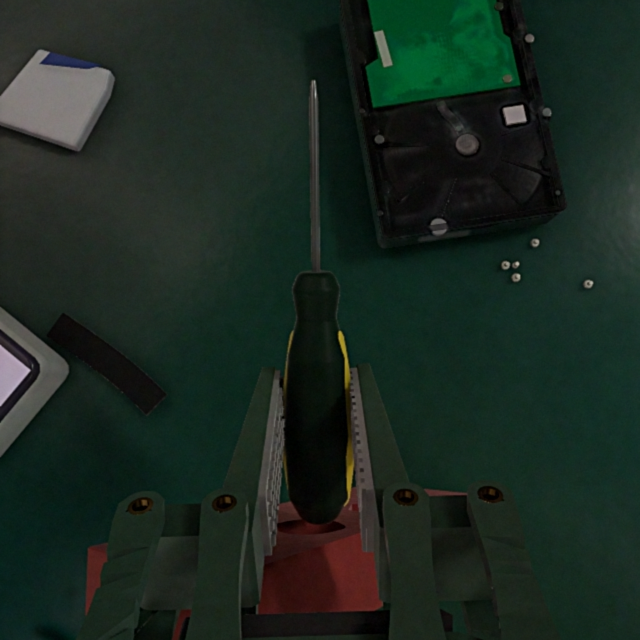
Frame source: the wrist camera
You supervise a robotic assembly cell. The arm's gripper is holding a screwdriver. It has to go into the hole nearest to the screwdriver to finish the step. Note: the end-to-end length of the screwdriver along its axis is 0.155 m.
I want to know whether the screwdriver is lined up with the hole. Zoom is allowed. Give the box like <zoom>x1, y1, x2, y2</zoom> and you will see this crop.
<zoom>180, 240, 510, 570</zoom>
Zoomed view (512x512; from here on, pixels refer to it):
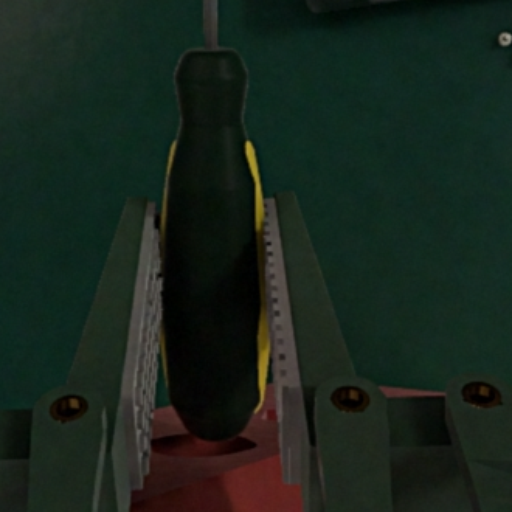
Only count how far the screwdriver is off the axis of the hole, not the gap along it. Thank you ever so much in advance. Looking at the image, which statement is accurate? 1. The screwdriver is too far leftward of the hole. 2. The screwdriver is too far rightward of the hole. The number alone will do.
2
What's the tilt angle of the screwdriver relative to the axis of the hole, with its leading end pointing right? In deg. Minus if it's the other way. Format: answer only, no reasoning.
0
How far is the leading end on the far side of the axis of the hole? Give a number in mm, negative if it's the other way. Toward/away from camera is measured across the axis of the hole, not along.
2
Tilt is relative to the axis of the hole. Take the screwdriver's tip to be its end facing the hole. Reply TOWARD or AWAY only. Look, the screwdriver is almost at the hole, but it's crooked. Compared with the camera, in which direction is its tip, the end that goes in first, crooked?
AWAY
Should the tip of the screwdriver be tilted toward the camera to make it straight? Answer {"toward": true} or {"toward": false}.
{"toward": true}
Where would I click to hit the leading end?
(215, 432)
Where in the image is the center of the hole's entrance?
(199, 444)
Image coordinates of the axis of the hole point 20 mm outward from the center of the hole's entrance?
(198, 358)
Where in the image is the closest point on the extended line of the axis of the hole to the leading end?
(199, 433)
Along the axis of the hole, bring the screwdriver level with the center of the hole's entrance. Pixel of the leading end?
(216, 442)
